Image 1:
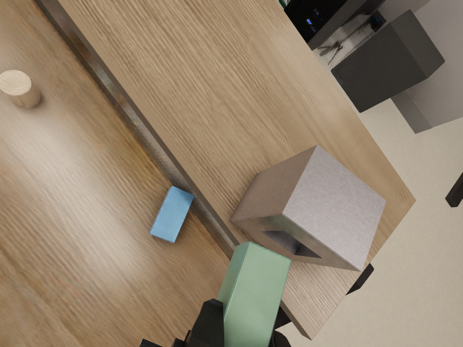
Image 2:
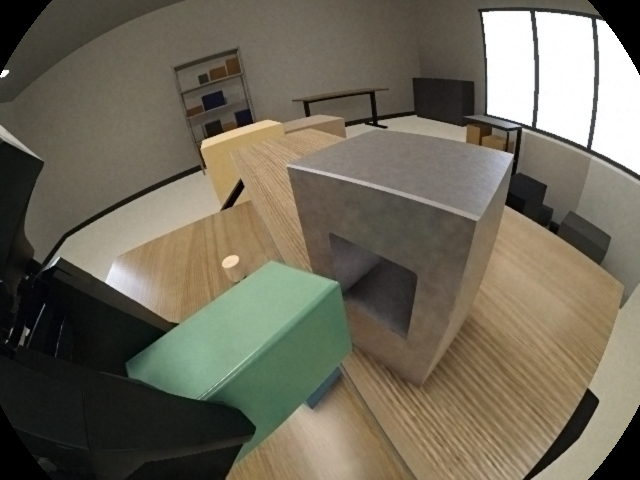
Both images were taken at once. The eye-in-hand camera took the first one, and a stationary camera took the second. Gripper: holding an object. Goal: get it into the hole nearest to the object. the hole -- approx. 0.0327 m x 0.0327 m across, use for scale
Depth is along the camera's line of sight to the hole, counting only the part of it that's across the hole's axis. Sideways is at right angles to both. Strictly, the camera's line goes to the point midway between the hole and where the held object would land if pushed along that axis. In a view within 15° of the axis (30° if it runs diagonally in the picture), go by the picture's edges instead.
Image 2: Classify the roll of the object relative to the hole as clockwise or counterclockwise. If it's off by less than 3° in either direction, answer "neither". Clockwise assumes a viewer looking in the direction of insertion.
Counterclockwise

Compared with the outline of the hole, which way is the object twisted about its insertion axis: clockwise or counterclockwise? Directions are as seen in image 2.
It's twisted counterclockwise.
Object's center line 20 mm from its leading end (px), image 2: (269, 341)

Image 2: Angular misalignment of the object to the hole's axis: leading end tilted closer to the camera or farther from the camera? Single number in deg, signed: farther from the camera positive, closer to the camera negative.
+9

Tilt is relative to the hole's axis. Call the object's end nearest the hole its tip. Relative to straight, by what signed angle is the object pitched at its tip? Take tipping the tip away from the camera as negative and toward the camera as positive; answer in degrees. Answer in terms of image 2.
-9°
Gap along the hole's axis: 14.3 mm
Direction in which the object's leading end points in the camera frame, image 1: [0.35, -0.83, 0.43]
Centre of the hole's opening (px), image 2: (369, 288)
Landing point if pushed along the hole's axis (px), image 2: (341, 279)
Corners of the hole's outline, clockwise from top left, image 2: (327, 230), (418, 274), (406, 340), (339, 297)

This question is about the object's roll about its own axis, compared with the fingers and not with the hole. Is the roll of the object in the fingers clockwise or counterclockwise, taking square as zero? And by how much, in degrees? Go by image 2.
0°
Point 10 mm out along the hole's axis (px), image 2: (348, 308)
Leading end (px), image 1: (262, 251)
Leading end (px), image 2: (312, 303)

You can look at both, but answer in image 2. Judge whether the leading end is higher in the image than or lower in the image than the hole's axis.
Higher

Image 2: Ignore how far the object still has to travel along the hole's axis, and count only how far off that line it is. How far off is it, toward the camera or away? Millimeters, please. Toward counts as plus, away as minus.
-10.6 mm
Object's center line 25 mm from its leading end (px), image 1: (250, 289)
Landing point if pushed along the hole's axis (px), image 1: (271, 233)
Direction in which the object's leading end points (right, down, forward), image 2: [0.64, -0.46, 0.61]
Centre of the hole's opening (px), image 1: (289, 243)
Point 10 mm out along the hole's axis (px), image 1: (283, 257)
